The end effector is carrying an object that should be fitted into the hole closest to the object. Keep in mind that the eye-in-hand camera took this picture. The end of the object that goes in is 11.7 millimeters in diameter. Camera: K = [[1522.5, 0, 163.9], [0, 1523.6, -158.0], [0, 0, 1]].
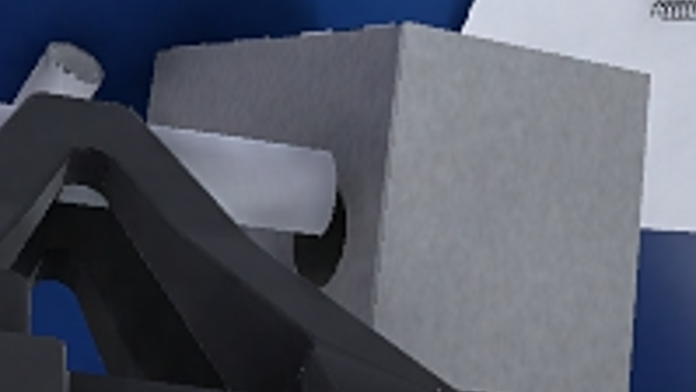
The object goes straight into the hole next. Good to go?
Not yet. Swing the object's rear end 10° nearer to the camera, pivoting on its leading end. Shift the object 5 mm toward the bottom of the picture and 3 mm further from the camera. Then push it straight in.
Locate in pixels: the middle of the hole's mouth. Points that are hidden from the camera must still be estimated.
[318, 233]
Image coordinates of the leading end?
[322, 192]
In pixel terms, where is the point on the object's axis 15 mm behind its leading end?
[218, 178]
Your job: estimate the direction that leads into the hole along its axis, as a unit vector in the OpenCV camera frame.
[0.91, 0.22, 0.34]
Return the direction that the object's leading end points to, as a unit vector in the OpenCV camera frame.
[0.97, 0.17, 0.19]
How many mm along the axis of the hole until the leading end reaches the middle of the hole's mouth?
2 mm
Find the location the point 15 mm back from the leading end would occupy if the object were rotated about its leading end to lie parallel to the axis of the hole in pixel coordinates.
[225, 176]
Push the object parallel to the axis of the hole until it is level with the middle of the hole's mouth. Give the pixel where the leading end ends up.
[334, 194]
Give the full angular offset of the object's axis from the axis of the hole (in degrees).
10°
